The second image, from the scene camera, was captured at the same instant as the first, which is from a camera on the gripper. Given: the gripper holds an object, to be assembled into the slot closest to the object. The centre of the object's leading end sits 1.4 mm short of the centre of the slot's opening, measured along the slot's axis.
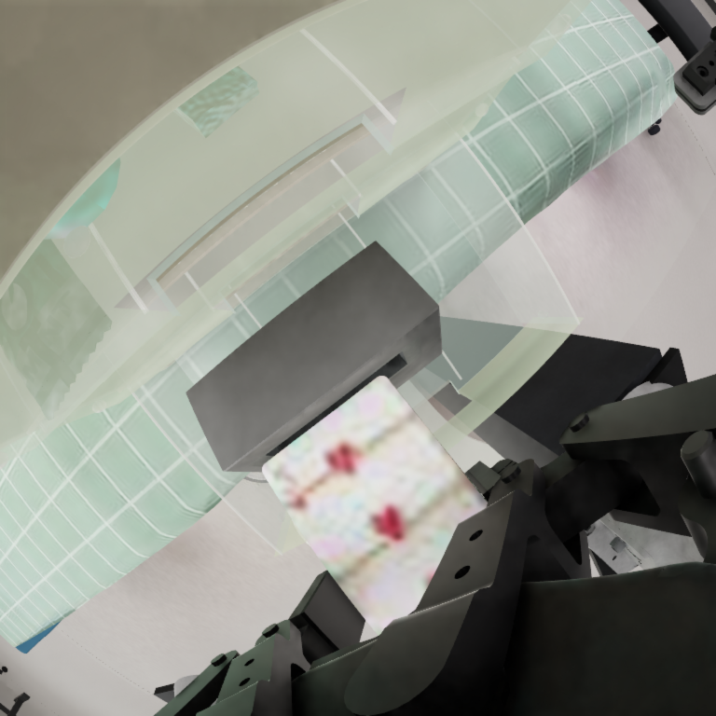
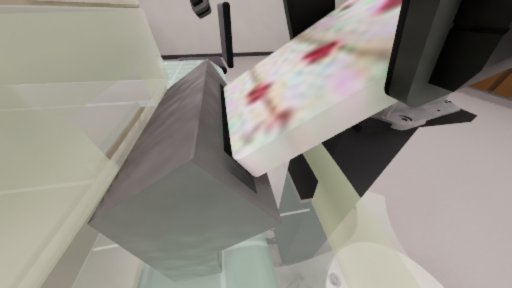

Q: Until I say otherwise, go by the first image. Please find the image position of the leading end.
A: (322, 423)
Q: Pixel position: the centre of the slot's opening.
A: (338, 409)
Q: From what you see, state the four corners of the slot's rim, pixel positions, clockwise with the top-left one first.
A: (264, 455), (402, 351), (407, 364), (284, 457)
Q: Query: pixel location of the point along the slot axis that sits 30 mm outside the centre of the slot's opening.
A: (385, 475)
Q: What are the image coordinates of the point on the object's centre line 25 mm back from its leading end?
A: (362, 479)
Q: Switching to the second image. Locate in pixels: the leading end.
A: (233, 123)
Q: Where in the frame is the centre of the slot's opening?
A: (232, 118)
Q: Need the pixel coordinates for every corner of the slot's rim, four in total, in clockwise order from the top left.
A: (220, 82), (235, 103), (251, 175), (223, 151)
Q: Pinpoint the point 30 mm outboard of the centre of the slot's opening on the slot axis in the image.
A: (285, 83)
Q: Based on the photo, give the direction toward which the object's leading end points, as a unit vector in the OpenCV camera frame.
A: [-0.85, 0.50, 0.19]
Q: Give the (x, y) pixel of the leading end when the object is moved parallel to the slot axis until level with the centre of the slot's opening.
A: (231, 124)
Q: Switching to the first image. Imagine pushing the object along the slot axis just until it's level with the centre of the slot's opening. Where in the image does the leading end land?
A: (320, 420)
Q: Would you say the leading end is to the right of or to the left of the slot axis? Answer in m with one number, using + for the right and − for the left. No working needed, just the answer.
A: -0.0078
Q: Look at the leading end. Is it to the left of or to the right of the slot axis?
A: left
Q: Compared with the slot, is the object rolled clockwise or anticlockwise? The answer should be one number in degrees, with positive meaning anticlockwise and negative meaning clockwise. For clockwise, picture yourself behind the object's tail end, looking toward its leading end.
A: 1
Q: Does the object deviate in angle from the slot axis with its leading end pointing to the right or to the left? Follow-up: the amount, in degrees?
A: 1° left
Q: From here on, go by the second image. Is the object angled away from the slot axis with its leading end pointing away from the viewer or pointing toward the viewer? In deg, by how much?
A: 1° toward
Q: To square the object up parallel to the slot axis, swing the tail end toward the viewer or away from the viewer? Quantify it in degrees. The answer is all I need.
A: 1° toward
